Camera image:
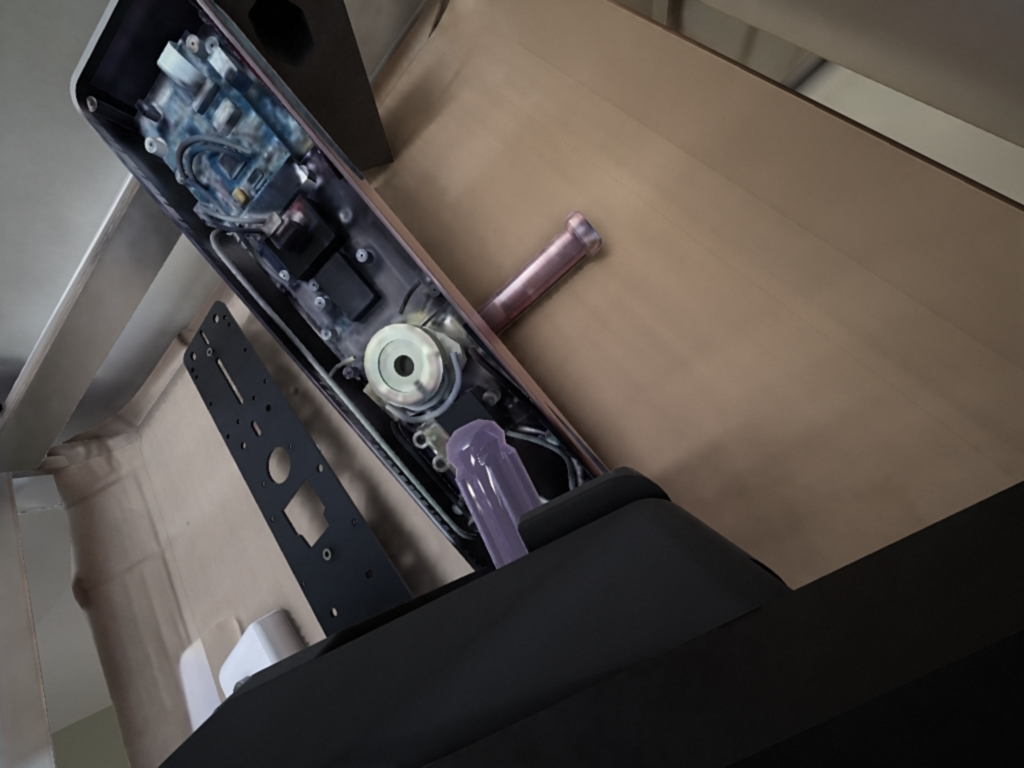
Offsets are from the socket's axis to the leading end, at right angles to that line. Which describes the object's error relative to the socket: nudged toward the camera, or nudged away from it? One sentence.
It's nudged away from the camera.

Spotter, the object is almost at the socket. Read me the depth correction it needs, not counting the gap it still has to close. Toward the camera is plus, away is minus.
+2.6 mm

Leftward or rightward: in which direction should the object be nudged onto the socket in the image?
Leftward

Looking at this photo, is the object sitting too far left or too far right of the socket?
It's sitting too far right.

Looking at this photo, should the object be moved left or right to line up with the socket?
It should be moved left.

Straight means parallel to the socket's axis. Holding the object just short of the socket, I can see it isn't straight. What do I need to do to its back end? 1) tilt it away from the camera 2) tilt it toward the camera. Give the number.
2

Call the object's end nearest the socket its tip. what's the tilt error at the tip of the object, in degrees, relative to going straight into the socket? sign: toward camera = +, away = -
+6.2°
